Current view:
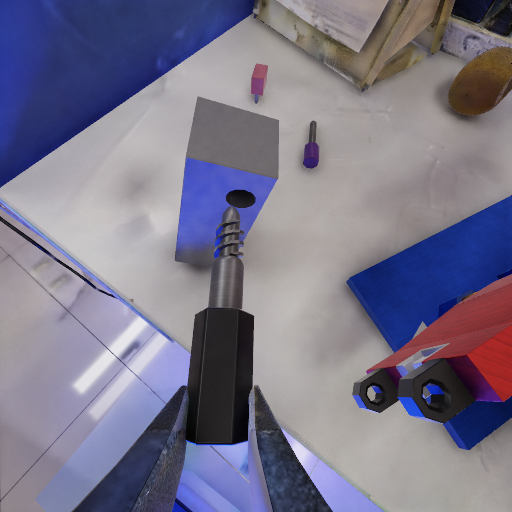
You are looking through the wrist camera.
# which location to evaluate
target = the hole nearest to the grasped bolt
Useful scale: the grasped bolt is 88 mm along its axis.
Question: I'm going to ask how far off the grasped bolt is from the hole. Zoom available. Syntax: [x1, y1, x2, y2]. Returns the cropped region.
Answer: [150, 130, 370, 350]
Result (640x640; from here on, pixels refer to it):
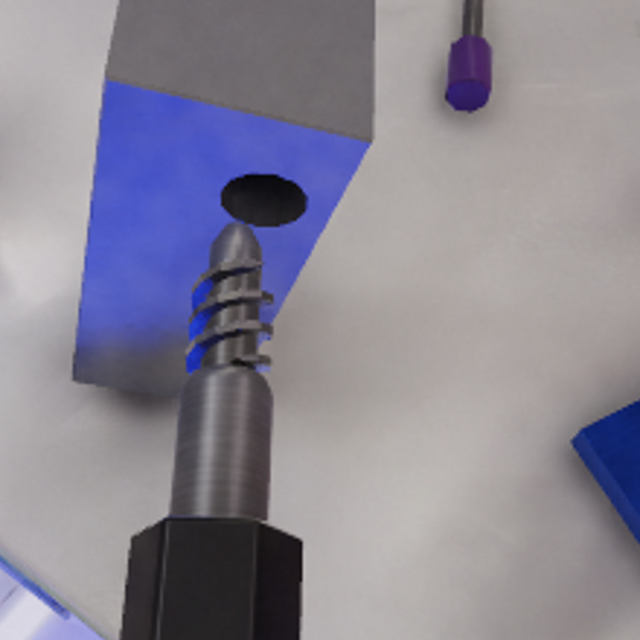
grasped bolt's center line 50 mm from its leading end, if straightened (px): (206, 553)

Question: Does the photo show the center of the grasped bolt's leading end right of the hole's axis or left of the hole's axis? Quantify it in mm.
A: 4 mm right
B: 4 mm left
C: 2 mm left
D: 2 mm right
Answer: B
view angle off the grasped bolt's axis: 56°
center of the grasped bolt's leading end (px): (237, 228)
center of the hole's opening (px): (264, 201)
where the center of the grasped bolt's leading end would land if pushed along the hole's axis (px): (244, 153)
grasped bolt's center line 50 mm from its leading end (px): (216, 555)
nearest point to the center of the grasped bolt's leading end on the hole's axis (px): (258, 272)
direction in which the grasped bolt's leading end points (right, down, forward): [0.02, -0.91, 0.42]

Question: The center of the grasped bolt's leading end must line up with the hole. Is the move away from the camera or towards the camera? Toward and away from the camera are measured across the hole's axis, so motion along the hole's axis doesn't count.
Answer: away
